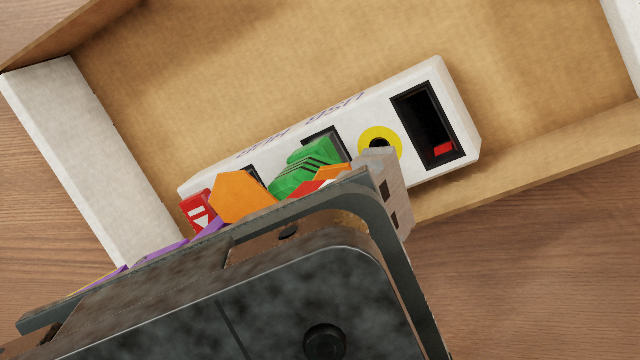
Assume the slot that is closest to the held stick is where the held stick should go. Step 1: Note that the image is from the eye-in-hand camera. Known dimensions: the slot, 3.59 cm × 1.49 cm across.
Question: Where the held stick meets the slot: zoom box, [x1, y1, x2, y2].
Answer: [290, 10, 570, 290]
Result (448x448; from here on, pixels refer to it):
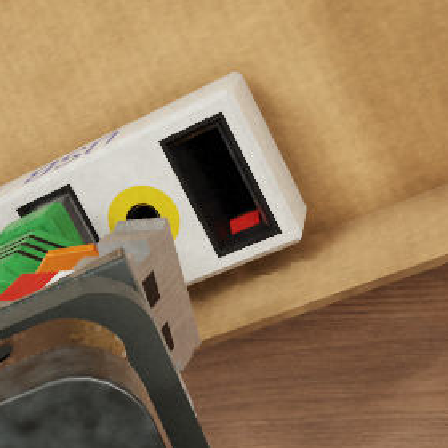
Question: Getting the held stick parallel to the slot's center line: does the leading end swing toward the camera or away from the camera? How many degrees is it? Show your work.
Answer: Leading end at [163, 279]
10 mm back along its center line: [147, 299]
If it were straight, that would be at [155, 296]
The difference has a component of 7.0 px away from the camera
At about 3.84 px/mm, that's 7.0 / 3.84 = 1.8 mm
Its back end leans asin(1.8 / 10) = 10° that way, so its leading end points toward the camera
=> 10° away
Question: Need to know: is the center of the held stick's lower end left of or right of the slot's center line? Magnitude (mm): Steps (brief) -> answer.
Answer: Leading end at [163, 279], slot at [220, 187]
Gap along the axis ≈ 78.5 mm
Pushed straight in, it lands at [209, 181]
Its miss has a component of 11.7 px left
Scale that way ≈ 3.21 px/mm
Offset = 11.7 / 3.21 = 3.6 mm
=> 3.6 mm left
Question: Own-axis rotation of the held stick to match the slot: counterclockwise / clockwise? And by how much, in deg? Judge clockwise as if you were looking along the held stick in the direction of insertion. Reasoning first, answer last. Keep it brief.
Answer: Across its leading end, its midline runs from [145, 216] to [180, 338]
Matched to the slot, that would run from [131, 219] to [194, 337]
So it's rolled about 14° clockwise
=> 14° counterclockwise
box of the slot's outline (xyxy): [166, 119, 273, 251]
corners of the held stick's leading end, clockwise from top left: [122, 218], [169, 214], [203, 338], [157, 339]
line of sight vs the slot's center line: 19°
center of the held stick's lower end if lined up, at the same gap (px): [177, 286]
